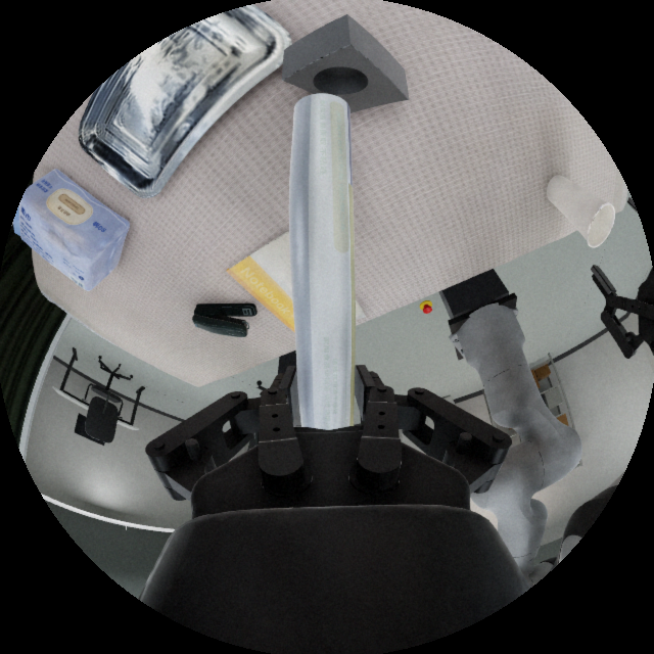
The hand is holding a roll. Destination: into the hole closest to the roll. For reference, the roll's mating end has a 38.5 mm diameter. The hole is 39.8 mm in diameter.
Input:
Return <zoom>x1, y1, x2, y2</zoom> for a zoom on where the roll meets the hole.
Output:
<zoom>160, 50, 450, 340</zoom>
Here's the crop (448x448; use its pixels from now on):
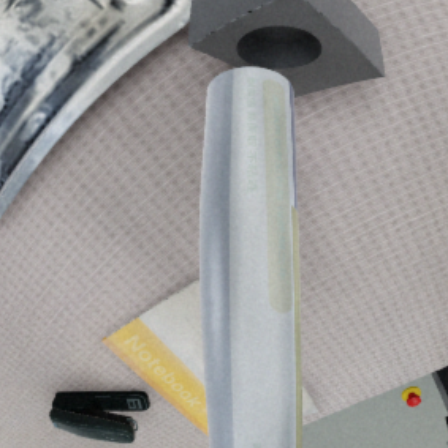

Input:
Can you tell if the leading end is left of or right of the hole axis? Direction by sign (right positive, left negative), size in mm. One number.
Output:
-14.0

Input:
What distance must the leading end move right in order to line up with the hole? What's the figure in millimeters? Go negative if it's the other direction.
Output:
14.0

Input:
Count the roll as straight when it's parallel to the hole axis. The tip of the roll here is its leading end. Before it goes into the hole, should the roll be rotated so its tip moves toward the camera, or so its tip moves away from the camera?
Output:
It should be rotated so its tip moves toward the camera.

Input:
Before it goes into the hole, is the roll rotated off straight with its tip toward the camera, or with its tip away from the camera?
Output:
It's rotated with its tip away from the camera.
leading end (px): (249, 91)
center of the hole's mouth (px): (279, 49)
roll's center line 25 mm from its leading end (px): (250, 129)
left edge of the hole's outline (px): (236, 50)
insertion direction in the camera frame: [-0.01, -0.92, -0.40]
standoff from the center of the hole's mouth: 28.0 mm
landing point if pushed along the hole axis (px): (249, 49)
